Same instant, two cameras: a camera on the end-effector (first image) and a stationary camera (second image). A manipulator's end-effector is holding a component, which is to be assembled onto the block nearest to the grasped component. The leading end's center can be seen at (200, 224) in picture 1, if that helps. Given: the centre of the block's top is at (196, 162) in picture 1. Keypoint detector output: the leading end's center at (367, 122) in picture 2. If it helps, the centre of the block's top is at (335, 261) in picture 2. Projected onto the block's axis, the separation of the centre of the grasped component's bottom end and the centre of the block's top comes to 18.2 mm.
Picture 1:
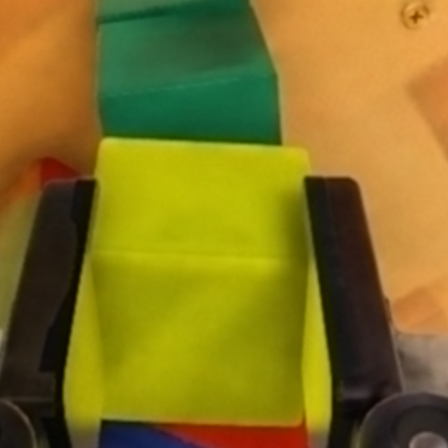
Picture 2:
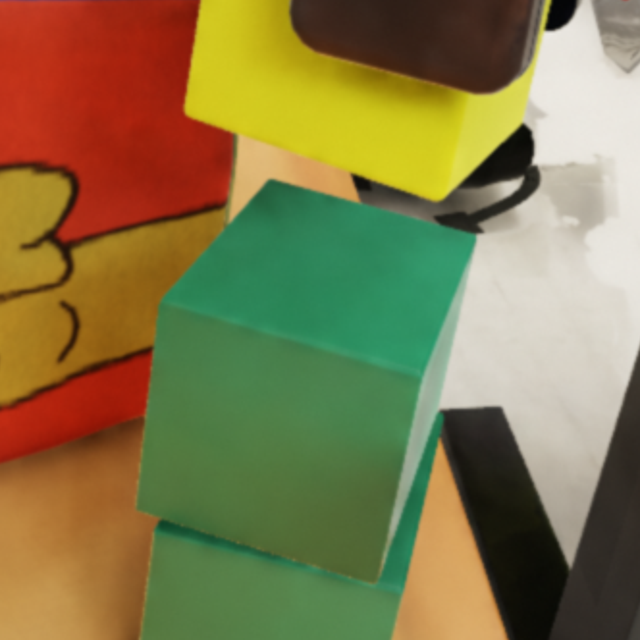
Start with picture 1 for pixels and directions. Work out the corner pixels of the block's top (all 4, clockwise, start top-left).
(94, 95), (279, 72), (288, 222), (121, 244)
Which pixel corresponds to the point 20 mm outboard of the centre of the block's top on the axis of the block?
(206, 233)
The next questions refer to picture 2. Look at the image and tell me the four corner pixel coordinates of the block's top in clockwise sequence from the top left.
(269, 173), (479, 233), (423, 376), (155, 296)
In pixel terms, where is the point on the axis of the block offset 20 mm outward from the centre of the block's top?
(364, 109)
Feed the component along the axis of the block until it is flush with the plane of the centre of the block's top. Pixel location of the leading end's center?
(341, 259)
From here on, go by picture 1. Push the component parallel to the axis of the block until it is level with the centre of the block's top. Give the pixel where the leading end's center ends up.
(191, 160)
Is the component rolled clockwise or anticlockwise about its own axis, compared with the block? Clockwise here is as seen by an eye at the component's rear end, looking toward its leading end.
Clockwise
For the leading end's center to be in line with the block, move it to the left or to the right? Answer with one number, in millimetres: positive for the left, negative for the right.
-0.8
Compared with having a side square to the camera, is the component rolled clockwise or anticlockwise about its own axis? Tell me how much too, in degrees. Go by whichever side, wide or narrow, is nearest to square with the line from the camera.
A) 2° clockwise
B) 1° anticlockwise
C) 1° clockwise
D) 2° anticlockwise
A
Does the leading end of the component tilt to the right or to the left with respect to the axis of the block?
Right
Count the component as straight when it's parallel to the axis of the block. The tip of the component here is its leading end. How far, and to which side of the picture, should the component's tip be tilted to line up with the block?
5° to the left
